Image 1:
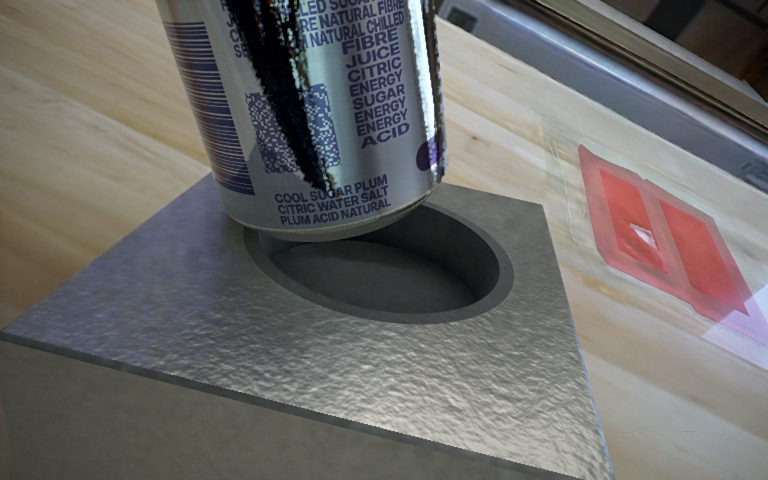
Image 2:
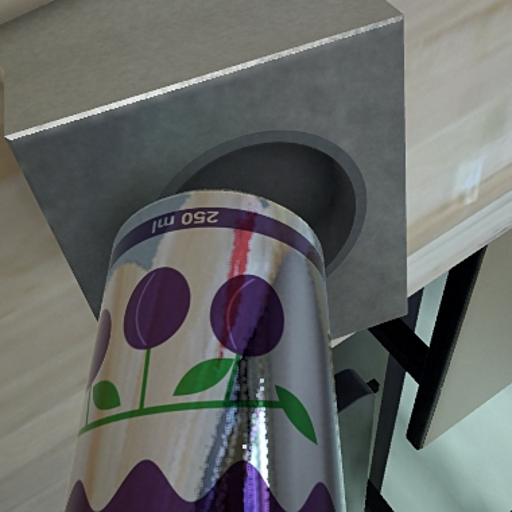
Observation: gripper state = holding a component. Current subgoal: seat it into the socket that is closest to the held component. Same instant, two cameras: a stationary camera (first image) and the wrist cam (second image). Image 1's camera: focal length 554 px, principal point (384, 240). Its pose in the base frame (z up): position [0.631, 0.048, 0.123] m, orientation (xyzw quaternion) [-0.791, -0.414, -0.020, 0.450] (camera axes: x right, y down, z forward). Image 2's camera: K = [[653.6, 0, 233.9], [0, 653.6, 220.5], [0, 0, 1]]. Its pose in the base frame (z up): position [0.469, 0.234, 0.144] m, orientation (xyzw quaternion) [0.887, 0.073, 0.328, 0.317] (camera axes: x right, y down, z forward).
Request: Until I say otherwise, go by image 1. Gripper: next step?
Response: Swing the component's tail end 18° right and 4° away from the camera, pivoting on its leading end. Shift the component 1.2 cm right and 0.7 cm toward the camera. Then slide it straight in.
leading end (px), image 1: (339, 194)
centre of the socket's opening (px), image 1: (381, 241)
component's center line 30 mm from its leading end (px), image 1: (313, 67)
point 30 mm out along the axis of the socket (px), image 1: (406, 117)
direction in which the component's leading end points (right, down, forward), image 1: [0.15, 0.85, 0.51]
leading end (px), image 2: (218, 248)
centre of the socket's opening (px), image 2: (259, 231)
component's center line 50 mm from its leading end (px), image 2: (209, 434)
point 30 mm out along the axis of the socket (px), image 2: (296, 309)
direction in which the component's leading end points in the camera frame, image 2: [0.02, -0.74, 0.67]
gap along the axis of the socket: 0.7 cm
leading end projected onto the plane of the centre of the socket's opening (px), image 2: (211, 231)
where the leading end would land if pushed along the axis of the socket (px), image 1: (335, 220)
